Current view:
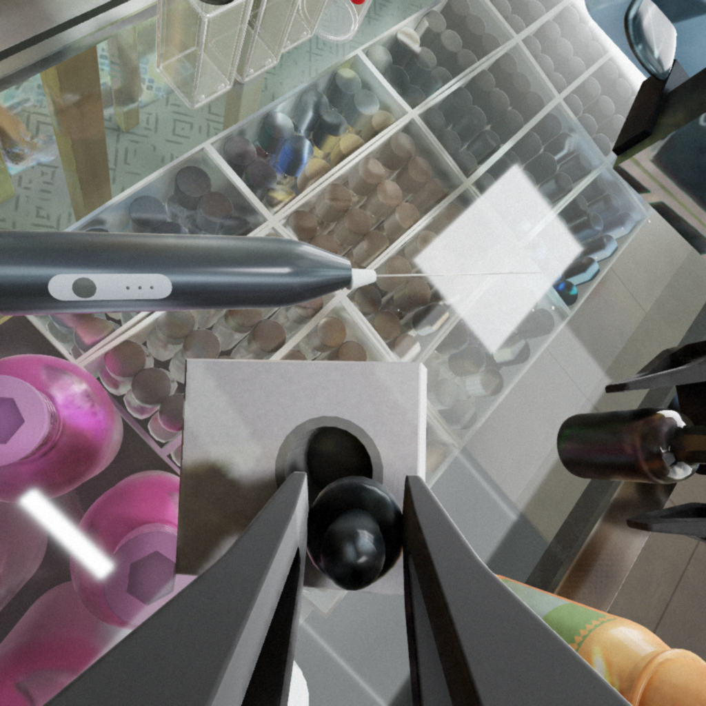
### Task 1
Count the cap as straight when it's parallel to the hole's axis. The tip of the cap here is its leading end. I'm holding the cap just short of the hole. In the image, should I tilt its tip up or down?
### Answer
Up
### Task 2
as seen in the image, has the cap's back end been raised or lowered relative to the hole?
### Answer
it's been raised.
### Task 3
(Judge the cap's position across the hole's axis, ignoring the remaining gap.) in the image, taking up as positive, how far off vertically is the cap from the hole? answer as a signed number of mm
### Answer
-10.9 mm
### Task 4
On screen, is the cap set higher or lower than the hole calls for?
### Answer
lower
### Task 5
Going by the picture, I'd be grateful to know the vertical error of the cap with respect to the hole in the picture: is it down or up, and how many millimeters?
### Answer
Down, 10.9 mm
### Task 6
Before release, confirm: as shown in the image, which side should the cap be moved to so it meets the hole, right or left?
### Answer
Left
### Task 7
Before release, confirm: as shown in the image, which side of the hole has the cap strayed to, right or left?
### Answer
Right
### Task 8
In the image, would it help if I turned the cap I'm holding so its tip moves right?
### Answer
Yes
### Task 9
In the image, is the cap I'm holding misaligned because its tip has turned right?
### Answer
No
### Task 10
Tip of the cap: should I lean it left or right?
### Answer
Right.
